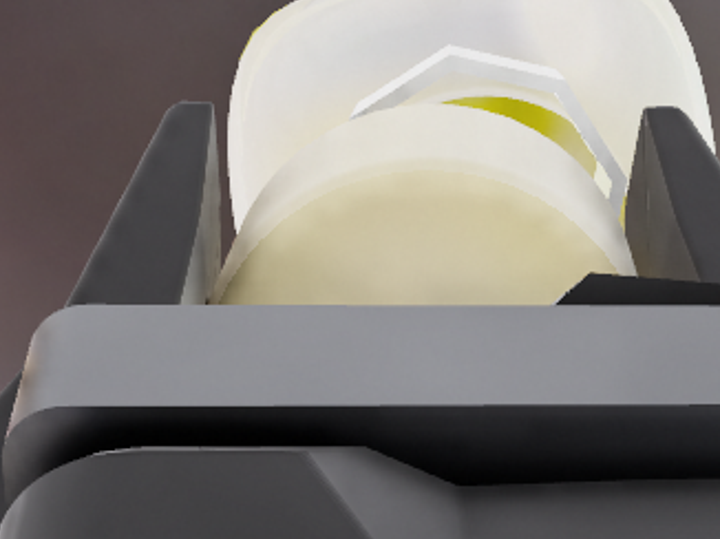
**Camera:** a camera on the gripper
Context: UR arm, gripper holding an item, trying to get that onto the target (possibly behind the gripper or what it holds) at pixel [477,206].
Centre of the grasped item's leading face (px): [430, 308]
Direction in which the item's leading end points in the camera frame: [-0.04, -0.28, 0.96]
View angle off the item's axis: 17°
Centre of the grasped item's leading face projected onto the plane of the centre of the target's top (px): [430, 261]
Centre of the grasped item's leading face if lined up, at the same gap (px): [484, 245]

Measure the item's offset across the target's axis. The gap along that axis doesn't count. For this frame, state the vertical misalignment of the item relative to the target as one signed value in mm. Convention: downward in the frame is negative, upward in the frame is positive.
-5 mm

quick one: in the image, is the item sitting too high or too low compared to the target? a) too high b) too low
b
